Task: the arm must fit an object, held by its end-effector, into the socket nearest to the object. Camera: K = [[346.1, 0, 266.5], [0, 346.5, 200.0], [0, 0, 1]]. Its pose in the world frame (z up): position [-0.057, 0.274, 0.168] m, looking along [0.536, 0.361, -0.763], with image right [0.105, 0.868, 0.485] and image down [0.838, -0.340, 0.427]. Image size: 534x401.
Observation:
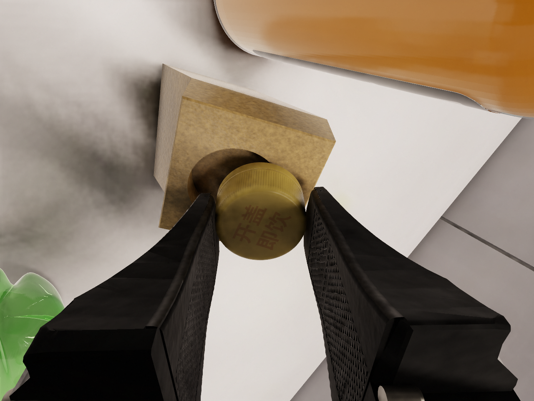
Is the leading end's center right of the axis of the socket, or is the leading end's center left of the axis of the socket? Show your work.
Leading end at (260, 200), socket at (234, 190)
Gap along the axis ≈ 3.8 mm
Pushed straight in, it lands at (260, 194)
Its miss has a component of 25.3 px right
Scale that way ≈ 2.69 px/mm
Offset = 25.3 / 2.69 = 9.4 mm
Final answer: Right

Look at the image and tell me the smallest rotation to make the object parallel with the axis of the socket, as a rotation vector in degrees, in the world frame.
[1, 2, 1]

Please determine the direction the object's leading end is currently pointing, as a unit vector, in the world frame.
[-0.01, 0.46, -0.89]

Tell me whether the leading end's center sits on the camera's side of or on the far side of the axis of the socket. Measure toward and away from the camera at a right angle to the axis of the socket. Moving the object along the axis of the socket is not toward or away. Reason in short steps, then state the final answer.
Leading end at (260, 200), socket at (234, 190)
Gap along the axis ≈ 3.8 mm
Pushed straight in, it lands at (260, 194)
Its miss has a component of 2.2 px away from the camera
Scale that way ≈ 2.23 px/mm
Offset = 2.2 / 2.23 = 1.0 mm
Final answer: Far side

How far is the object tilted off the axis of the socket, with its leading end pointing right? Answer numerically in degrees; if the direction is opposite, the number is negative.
-1

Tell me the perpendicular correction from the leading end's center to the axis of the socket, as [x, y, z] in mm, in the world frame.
[-2.6, -8.0, -4.2]

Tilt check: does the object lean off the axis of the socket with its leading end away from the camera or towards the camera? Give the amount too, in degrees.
Away, 2°

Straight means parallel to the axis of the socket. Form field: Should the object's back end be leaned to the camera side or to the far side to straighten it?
The back end should be leaned 2° to the far side.

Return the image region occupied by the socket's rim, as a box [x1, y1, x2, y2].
[187, 148, 281, 227]

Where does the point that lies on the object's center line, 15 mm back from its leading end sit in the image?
(260, 225)

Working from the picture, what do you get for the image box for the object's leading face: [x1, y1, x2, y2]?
[217, 161, 302, 233]

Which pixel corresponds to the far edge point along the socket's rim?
(234, 227)

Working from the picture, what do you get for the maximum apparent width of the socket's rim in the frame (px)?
94 px

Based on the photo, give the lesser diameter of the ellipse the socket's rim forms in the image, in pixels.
78 px

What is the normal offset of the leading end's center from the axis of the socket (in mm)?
9.5 mm
